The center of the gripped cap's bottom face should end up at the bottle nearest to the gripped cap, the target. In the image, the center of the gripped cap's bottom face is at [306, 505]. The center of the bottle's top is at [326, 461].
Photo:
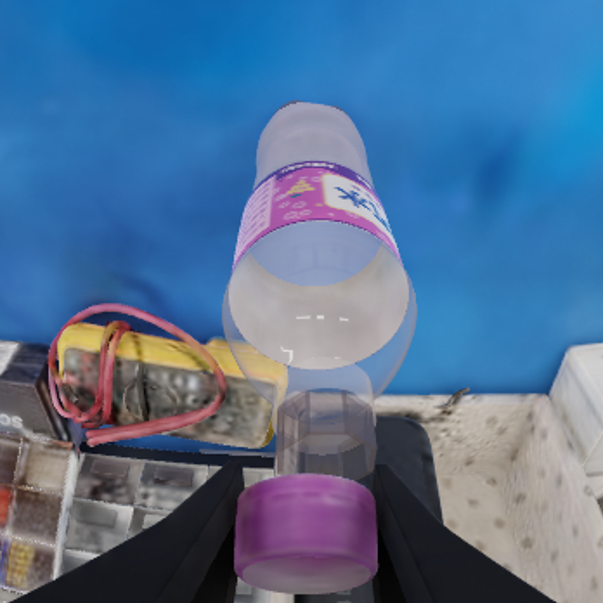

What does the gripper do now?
Tilt the gripped cap's rear end 5° toward the camera, pivoting on its leading end. Shift the gripped cap 5 mm right. Then slide it straight on.
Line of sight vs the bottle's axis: 54°
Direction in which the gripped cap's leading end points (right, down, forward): [0.02, -0.62, 0.79]
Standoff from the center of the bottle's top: 12 mm
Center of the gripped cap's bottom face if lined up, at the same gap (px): [327, 504]
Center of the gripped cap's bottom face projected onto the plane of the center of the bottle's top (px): [305, 462]
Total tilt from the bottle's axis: 5°
